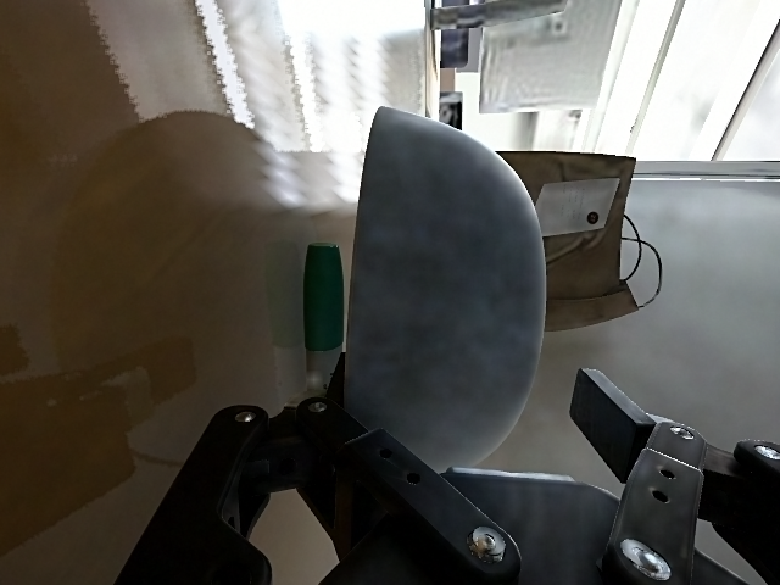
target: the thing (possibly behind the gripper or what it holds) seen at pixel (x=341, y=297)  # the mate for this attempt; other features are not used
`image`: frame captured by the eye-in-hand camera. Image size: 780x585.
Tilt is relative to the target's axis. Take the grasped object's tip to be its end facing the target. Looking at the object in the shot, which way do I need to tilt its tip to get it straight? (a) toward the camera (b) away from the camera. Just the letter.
b
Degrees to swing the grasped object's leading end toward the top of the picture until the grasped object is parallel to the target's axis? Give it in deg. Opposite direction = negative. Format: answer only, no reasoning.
-0.4
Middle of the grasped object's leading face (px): [370, 299]
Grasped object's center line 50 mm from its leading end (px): [470, 307]
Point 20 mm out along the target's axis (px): [379, 300]
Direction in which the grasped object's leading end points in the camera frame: [-1.00, -0.08, 0.02]
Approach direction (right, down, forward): [-0.98, -0.07, 0.18]
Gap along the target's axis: 15 mm
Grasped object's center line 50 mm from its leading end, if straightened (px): [472, 307]
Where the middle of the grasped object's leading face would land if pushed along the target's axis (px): [341, 297]
